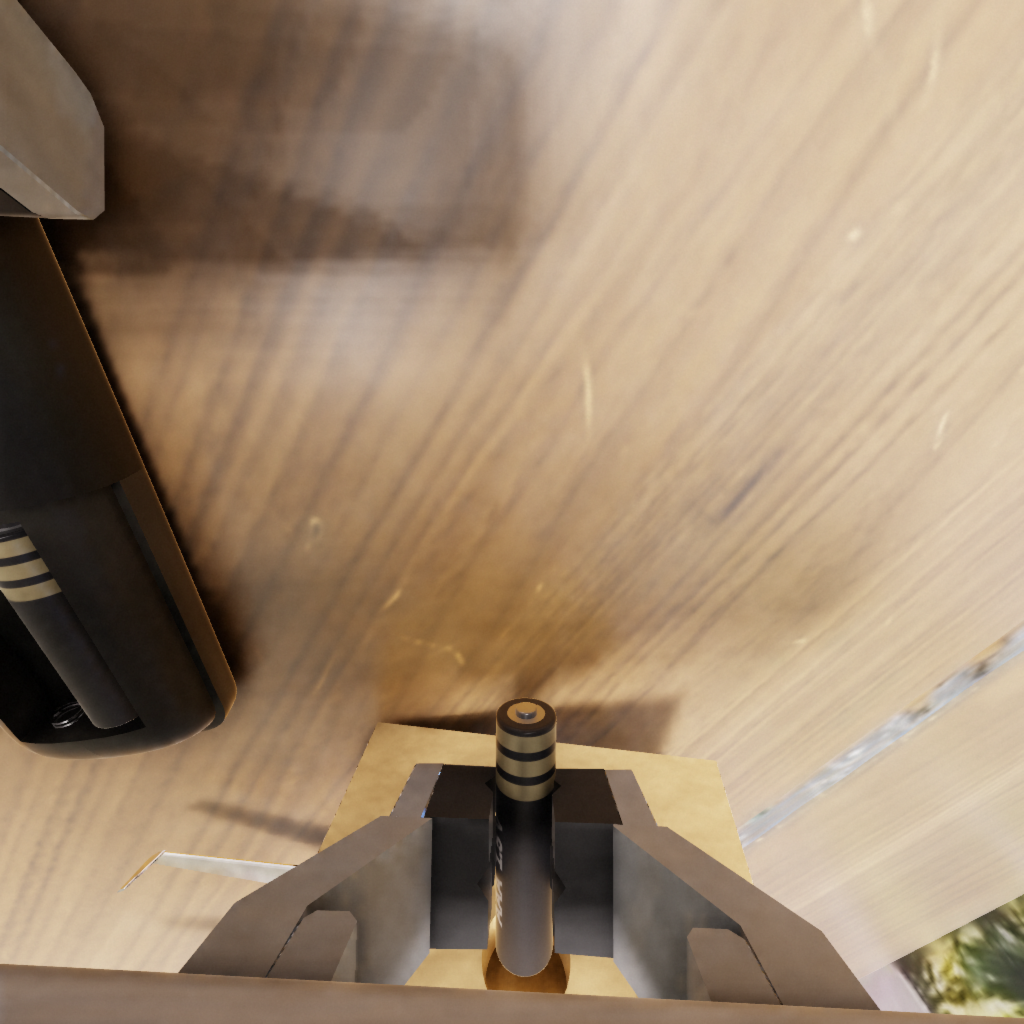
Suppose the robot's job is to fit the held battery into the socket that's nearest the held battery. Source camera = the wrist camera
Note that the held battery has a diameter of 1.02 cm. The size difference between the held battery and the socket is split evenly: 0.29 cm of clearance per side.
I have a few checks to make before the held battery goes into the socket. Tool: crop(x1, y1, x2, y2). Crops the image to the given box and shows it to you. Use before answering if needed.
crop(370, 714, 680, 1024)
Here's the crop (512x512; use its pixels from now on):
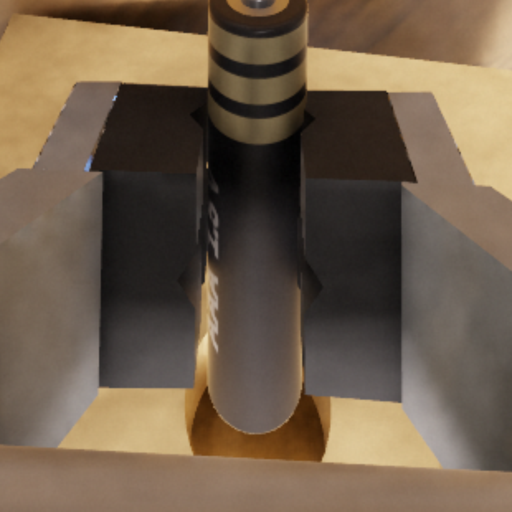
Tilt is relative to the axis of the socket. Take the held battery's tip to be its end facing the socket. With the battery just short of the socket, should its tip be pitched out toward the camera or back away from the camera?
Back away from the camera
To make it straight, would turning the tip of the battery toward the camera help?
No
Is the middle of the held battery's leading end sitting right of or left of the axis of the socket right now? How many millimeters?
0.3 mm left
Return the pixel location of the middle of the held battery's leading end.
(254, 380)
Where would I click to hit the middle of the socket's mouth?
(257, 399)
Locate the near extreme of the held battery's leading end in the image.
(254, 437)
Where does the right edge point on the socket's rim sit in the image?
(330, 401)
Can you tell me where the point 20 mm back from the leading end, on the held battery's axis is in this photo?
(255, 210)
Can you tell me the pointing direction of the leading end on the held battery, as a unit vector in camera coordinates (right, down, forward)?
[0.00, 1.00, 0.10]
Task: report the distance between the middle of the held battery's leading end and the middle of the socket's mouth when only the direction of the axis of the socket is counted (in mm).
3.9
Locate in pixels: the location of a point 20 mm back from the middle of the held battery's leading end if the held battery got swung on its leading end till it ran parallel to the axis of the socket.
(254, 292)
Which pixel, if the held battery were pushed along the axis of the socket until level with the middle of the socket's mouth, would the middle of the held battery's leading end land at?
(254, 395)
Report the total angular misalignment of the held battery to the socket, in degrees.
22
